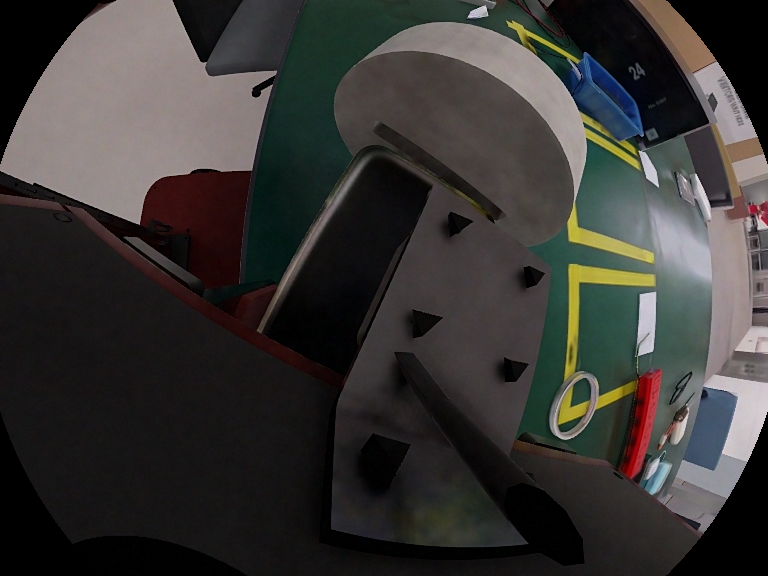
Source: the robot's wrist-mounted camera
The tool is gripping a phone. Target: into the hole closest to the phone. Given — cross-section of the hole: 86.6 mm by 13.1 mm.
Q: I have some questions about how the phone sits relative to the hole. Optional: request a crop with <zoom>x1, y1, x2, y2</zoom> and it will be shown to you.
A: <zoom>260, 110, 600, 450</zoom>
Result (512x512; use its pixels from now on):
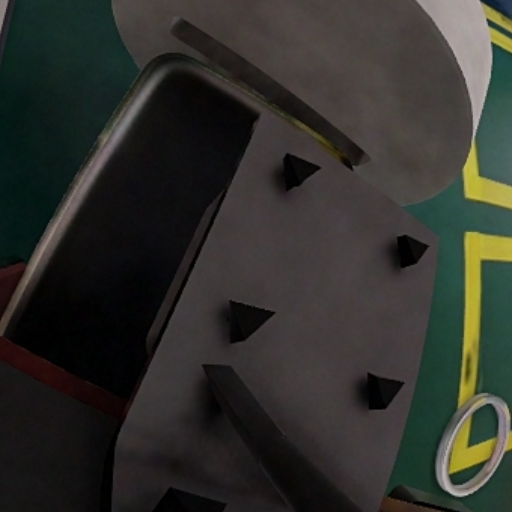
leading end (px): (264, 105)
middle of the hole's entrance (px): (272, 91)
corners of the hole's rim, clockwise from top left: (174, 13), (374, 159), (354, 167), (168, 33)
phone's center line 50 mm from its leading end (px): (203, 227)
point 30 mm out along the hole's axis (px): (231, 154)
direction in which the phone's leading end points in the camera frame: [0.45, -0.89, 0.13]
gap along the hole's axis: 6 mm
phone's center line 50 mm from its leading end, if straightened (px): (190, 220)
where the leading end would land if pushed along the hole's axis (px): (271, 94)
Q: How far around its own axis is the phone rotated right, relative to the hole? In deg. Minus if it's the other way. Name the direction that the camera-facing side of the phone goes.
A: 0.2
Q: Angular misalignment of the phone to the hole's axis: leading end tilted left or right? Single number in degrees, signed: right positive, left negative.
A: -5.3
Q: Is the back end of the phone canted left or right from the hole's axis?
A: right
